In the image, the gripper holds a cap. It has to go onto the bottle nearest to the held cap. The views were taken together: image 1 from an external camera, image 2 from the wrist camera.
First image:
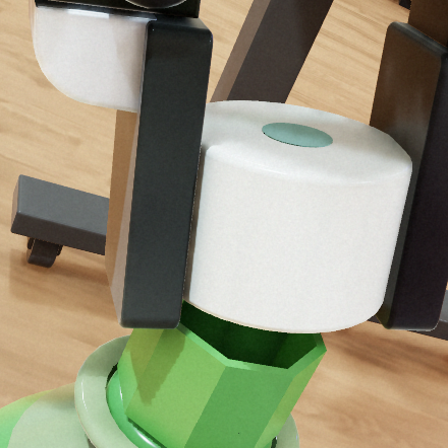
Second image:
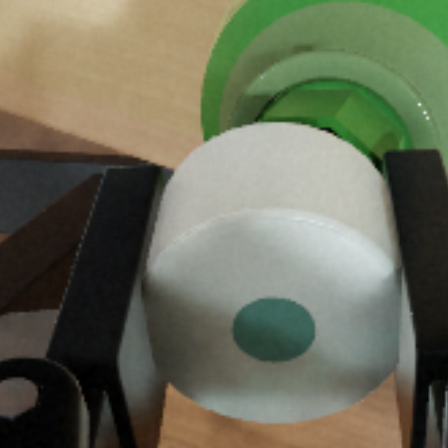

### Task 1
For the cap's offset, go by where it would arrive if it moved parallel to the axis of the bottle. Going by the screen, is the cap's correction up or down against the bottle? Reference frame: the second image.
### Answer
The correction is up on the screen.
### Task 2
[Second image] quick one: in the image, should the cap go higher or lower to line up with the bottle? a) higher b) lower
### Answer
a
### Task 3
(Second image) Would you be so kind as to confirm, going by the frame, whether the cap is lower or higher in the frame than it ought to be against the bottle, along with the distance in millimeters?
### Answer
Lower, 1.5 mm
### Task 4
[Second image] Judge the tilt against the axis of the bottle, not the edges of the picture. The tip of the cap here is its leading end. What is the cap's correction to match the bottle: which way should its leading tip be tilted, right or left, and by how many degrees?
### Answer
Right, 13 degrees
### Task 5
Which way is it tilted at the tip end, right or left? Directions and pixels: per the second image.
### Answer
left
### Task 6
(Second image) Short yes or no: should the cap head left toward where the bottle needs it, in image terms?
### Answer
No
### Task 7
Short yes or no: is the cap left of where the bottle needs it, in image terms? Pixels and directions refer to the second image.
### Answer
Yes
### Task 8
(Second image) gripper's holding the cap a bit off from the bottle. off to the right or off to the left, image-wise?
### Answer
to the left
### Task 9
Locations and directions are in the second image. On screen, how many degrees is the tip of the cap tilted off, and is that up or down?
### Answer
11°, up
